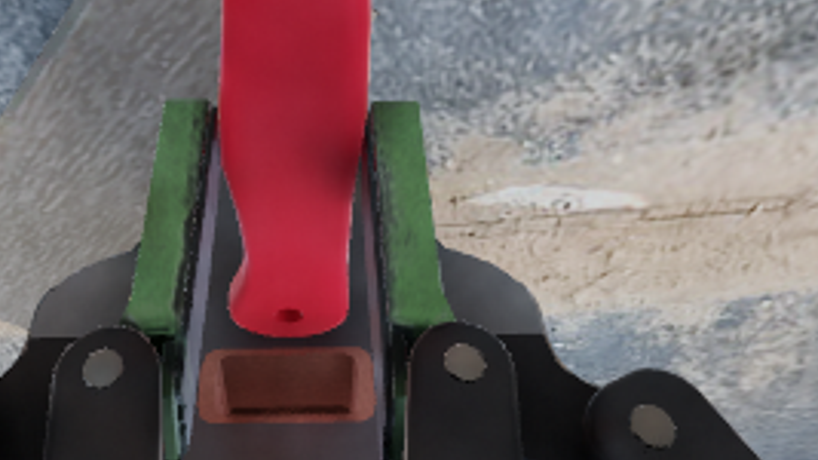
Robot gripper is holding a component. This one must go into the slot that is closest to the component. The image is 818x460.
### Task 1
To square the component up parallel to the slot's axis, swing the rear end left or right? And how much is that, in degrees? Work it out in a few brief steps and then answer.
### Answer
Leading end at (288, 323)
50 mm back along its center line: (288, 215)
If it were straight, that would be at (282, 179)
The difference has a component of 4.2 px right
At about 5.42 px/mm, that's 4.2 / 5.42 = 0.8 mm
Its rear end leans asin(0.8 / 50) = 1° that way, so its leading end points left
Answer: Left, 1 degree

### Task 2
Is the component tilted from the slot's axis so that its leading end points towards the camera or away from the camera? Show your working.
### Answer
Leading end at (288, 323)
50 mm back along its center line: (288, 215)
If it were straight, that would be at (282, 179)
The difference has a component of 33.6 px towards the camera
At about 4.24 px/mm, that's 33.6 / 4.24 = 7.9 mm
Its rear end leans asin(7.9 / 50) = 9° that way, so its leading end points away from the camera
Answer: Away

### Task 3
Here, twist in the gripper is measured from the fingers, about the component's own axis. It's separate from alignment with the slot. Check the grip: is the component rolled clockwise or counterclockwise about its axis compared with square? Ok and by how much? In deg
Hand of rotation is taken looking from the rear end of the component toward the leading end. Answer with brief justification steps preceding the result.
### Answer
Across its leading end, its midline runs from (262, 323) to (313, 323)
Square in the fingers, that would run from (262, 322) to (313, 323)
So it's rolled about 0°
Answer: 0 degrees

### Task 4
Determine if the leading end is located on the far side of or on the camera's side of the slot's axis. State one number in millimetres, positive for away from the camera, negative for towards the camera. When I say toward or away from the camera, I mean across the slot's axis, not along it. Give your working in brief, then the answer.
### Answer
Leading end at (288, 323), slot at (286, 383)
Gap along the axis ≈ 2.9 mm
Pushed straight in, it lands at (288, 329)
Its miss has a component of 53.8 px away from the camera
Scale that way ≈ 4.15 px/mm
Offset = 53.8 / 4.15 = 13.0 mm
Answer: 13.0

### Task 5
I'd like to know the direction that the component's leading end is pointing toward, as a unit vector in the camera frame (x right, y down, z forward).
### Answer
[-0.01, 0.65, 0.76]

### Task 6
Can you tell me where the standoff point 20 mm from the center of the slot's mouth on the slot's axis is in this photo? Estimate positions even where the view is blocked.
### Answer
(284, 335)
